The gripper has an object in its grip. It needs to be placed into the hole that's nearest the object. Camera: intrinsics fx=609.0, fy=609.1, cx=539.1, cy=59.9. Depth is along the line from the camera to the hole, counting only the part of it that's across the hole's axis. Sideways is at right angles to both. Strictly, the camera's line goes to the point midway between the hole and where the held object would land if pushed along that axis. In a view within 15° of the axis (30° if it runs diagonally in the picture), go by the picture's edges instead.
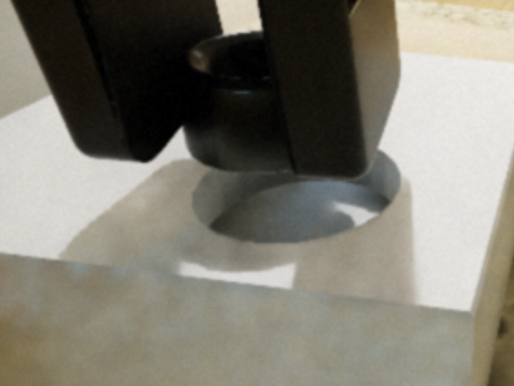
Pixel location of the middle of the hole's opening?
(302, 182)

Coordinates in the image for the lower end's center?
(274, 135)

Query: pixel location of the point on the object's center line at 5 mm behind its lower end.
(271, 100)

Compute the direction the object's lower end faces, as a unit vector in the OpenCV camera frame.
[-0.08, 0.93, 0.36]

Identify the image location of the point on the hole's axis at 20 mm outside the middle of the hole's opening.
(290, 29)

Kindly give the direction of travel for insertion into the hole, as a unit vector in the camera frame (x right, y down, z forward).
[-0.07, 0.93, 0.36]

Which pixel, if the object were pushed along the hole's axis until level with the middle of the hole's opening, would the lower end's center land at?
(276, 157)

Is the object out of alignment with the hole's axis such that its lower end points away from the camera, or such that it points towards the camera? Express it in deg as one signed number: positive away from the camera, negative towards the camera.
0

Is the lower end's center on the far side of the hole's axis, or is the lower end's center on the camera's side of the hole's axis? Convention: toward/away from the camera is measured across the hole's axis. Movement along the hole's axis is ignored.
far side

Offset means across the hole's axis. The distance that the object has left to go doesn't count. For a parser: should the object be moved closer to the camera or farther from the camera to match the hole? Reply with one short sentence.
It should be moved closer to the camera.
